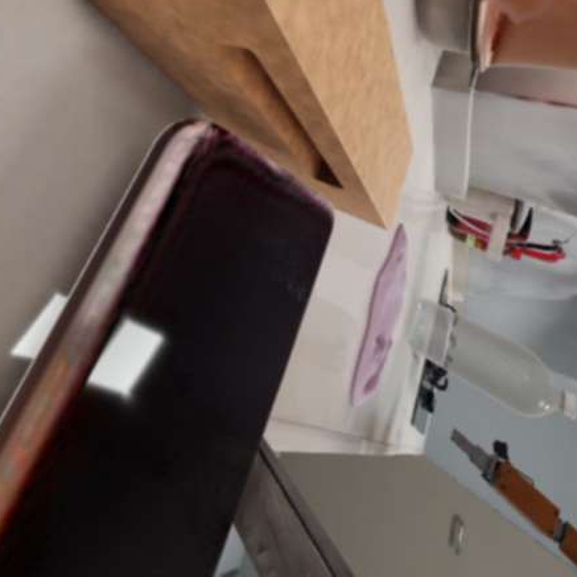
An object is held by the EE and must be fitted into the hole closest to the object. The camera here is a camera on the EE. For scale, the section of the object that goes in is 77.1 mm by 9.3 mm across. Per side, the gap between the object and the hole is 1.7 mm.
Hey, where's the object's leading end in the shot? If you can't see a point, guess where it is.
(278,167)

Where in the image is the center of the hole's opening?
(292,134)

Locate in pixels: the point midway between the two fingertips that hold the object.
(127,518)

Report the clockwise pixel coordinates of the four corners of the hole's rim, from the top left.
(204,41), (251,48), (345,190), (313,178)

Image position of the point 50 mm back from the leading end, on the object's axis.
(191,375)

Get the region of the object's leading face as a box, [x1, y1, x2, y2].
[186, 110, 337, 203]

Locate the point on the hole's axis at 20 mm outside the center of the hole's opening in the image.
(261,201)

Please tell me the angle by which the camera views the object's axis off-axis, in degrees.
84°

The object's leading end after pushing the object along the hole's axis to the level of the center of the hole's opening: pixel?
(293,135)

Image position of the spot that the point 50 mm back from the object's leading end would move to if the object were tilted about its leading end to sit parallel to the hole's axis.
(180,379)

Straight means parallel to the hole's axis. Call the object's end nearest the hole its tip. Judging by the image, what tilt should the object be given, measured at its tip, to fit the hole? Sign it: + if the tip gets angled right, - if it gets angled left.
2°

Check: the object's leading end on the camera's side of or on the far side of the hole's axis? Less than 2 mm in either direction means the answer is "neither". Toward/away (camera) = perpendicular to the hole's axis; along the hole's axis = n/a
neither

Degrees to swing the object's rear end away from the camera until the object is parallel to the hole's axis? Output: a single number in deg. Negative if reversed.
-5

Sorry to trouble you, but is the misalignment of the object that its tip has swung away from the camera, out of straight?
No

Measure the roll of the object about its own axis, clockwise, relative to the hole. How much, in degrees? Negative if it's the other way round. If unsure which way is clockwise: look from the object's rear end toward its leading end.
-5

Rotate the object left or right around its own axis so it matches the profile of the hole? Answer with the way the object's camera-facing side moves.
Right
